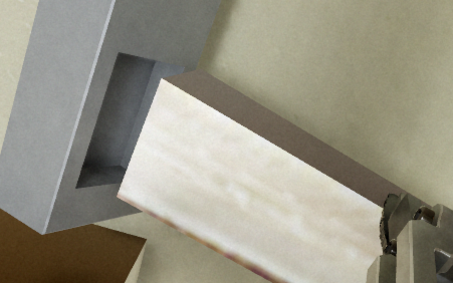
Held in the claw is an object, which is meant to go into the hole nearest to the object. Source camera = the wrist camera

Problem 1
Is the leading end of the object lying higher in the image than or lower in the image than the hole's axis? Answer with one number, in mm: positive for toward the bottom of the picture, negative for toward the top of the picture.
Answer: -3.1

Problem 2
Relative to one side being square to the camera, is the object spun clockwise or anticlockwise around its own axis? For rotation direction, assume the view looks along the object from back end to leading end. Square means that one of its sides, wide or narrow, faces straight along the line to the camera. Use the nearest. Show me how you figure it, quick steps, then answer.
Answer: Across its leading end, its midline runs from [139, 182] to [183, 73]
Square to the camera, that would run from [130, 185] to [190, 75]
So it's rolled about 22° anticlockwise
=> Anticlockwise

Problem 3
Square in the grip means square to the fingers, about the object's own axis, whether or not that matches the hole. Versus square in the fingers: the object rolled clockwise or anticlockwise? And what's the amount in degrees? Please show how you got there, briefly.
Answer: Across its leading end, its midline runs from [139, 182] to [183, 73]
Square in the fingers, that would run from [140, 182] to [182, 73]
So it's rolled about 1° clockwise
=> 1° clockwise

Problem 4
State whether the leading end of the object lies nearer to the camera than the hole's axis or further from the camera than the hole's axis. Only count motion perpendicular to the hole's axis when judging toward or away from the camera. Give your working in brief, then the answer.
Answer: Leading end at [160, 130], hole at [132, 124]
Gap along the axis ≈ 9.4 mm
Pushed straight in, it lands at [139, 118]
Its miss has a component of 2.6 px further from the camera
Scale that way ≈ 1.63 px/mm
Offset = 2.6 / 1.63 = 1.6 mm
=> Further

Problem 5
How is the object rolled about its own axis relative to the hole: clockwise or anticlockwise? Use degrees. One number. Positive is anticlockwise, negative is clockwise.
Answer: 6

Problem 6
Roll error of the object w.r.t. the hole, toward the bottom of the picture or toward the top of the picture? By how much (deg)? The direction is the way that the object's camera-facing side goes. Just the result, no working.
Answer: 6° down

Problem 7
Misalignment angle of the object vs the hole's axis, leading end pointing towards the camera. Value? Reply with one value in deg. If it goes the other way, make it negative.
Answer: 14

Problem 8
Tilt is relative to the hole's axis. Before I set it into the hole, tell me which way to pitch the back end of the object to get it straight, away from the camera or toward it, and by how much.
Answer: Toward the camera by 14°
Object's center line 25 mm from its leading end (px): [221, 165]
